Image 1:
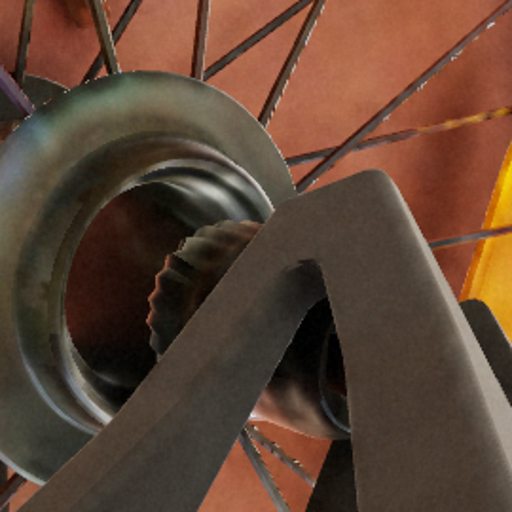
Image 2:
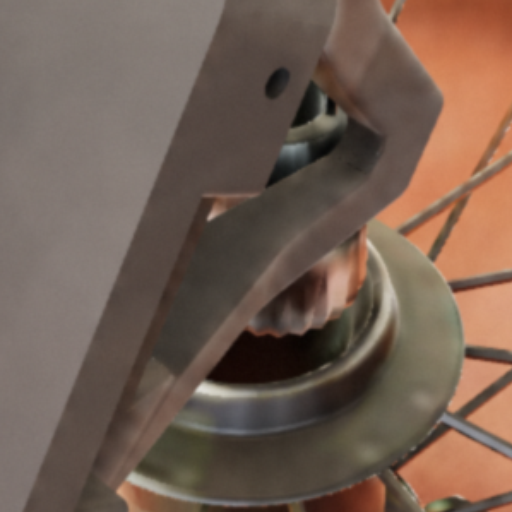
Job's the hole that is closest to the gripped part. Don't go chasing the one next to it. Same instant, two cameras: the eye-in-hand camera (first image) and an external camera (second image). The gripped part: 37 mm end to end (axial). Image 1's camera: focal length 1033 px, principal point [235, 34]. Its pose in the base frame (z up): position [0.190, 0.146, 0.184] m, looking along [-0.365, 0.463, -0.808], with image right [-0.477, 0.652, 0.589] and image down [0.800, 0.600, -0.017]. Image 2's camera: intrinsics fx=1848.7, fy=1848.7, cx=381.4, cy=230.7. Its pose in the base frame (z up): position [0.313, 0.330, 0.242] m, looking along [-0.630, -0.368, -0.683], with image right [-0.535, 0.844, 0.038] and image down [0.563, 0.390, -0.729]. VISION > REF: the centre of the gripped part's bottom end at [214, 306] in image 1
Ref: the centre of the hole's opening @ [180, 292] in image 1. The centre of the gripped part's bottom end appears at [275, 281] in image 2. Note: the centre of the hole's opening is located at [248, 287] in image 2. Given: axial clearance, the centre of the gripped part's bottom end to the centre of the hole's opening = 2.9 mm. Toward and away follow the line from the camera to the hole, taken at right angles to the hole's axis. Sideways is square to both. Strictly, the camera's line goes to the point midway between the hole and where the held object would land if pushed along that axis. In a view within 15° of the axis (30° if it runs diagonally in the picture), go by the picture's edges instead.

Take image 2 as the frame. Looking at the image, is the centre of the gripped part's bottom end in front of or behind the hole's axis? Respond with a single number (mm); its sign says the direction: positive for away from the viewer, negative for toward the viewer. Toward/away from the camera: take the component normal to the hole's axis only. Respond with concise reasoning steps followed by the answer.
Image 2: leading end at [275, 281], hole at [248, 287]
Image 1: leading end at [214, 306], hole at [180, 292]
Let g be the gap along the axis, d the offset away from image 2's camera, and s the offset to the right in image 2
s ≈ 3.6 mm
In image 2 it looks 0.7 mm out along the axis: 0.71 g + 0.71 d - 0.01 s = 0.7
In image 1 it looks 0.3 mm across the axis (down is positive): -0.93 d - 0.37 s = 0.3
Solving: g = 2.8 mm, d = -1.8 mm
Answer: -1.8
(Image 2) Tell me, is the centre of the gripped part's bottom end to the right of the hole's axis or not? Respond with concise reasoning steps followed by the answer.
Leading end at [275, 281], hole at [248, 287]
Gap along the axis ≈ 2.9 mm
Pushed straight in, it lands at [275, 296]
Its miss has a component of 27.1 px to the right
Scale that way ≈ 7.48 px/mm
Offset = 27.1 / 7.48 = 3.6 mm
Answer: yes
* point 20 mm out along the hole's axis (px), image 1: [272, 323]
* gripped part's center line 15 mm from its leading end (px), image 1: [285, 328]
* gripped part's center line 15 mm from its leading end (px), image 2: [276, 195]
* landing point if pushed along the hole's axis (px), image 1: [202, 302]
